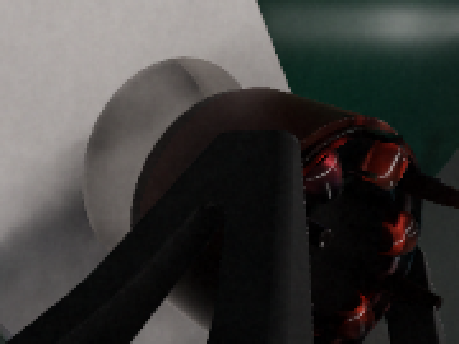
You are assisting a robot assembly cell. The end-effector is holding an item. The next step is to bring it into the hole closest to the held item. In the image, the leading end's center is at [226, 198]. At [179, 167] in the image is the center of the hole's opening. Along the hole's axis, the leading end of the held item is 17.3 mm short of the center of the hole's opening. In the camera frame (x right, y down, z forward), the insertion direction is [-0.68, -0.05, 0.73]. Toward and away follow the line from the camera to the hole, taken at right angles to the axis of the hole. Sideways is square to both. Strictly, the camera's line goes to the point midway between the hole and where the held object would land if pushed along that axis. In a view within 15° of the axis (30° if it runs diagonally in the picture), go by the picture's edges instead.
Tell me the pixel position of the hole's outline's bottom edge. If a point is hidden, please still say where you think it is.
[142, 270]
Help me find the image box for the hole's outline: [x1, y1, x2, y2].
[82, 56, 259, 271]
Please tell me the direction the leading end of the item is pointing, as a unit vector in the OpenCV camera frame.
[-0.65, -0.13, 0.75]
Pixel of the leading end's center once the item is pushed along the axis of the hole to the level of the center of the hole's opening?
[175, 179]
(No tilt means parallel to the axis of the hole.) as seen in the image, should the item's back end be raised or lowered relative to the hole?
it should be raised.
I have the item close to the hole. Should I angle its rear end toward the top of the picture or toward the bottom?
Top
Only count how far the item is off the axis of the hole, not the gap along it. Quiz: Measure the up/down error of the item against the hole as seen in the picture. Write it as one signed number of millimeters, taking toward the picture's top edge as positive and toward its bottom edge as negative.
-2.8 mm
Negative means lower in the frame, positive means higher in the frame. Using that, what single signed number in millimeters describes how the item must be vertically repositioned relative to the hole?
+2.8 mm
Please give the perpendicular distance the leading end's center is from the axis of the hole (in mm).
2.8
